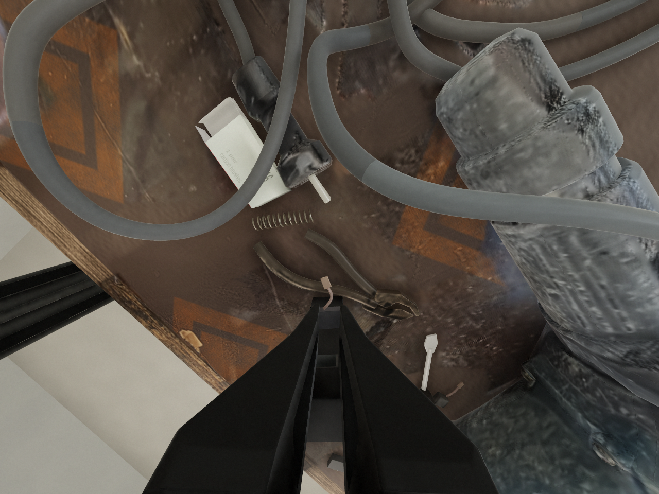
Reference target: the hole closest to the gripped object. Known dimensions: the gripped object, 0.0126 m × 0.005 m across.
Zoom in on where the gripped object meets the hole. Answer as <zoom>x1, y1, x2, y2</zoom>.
<zoom>270, 270, 400, 400</zoom>
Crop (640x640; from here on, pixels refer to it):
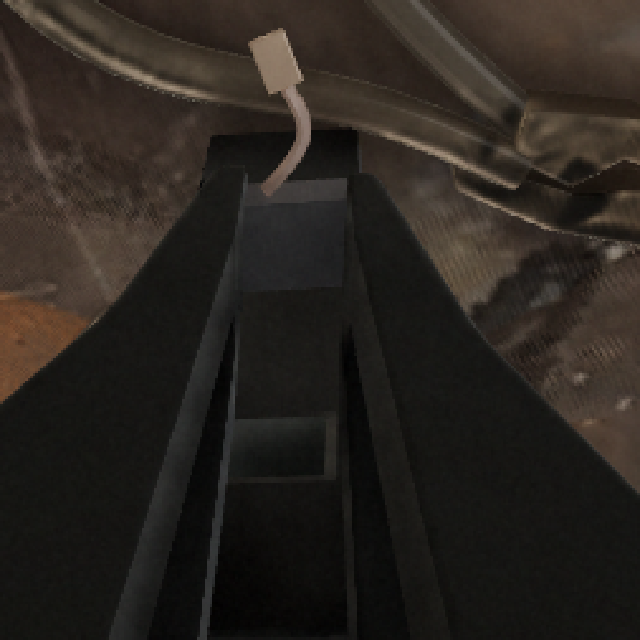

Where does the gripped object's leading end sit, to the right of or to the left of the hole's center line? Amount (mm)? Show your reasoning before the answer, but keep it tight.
Leading end at (292, 278), hole at (255, 447)
Gap along the axis ≈ 20.9 mm
Pushed straight in, it lands at (308, 432)
Its miss has a component of 54.5 px to the right
Scale that way ≈ 8.79 px/mm
Offset = 54.5 / 8.79 = 6.2 mm
=> right, 6.2 mm

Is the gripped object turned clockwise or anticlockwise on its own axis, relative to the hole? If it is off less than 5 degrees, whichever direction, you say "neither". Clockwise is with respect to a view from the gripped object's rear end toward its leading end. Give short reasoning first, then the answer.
Across its leading end, its midline runs from (235, 282) to (347, 274)
Matched to the hole, that would run from (235, 275) to (348, 280)
So it's rolled about 12° anticlockwise
=> anticlockwise

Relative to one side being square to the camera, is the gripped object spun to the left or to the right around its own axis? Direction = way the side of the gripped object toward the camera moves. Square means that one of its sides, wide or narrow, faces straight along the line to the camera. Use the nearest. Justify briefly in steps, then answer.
Across its leading end, its midline runs from (235, 282) to (347, 274)
Square to the camera, that would run from (235, 277) to (348, 279)
So it's rolled about 9° to the right
=> right

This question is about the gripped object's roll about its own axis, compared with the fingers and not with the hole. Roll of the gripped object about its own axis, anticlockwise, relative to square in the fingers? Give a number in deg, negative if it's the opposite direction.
10

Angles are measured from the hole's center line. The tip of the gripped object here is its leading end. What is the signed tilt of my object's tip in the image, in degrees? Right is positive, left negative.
-7°

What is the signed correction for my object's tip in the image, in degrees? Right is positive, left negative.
7°

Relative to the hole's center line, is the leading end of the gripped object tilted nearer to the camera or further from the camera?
nearer

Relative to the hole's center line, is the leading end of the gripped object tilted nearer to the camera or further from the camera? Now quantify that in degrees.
nearer, 6 degrees

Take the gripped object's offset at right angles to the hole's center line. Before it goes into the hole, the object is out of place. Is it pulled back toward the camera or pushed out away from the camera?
Pushed out
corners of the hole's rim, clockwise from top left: (192, 421), (325, 416), (324, 475), (181, 479)
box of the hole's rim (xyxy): [181, 416, 325, 479]
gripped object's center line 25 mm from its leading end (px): (295, 58)
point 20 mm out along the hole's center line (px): (237, 298)
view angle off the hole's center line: 45 degrees
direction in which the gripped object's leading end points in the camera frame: [-0.01, 0.98, 0.17]
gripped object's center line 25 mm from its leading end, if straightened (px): (269, 70)
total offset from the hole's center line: 6.3 mm
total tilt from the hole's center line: 9 degrees
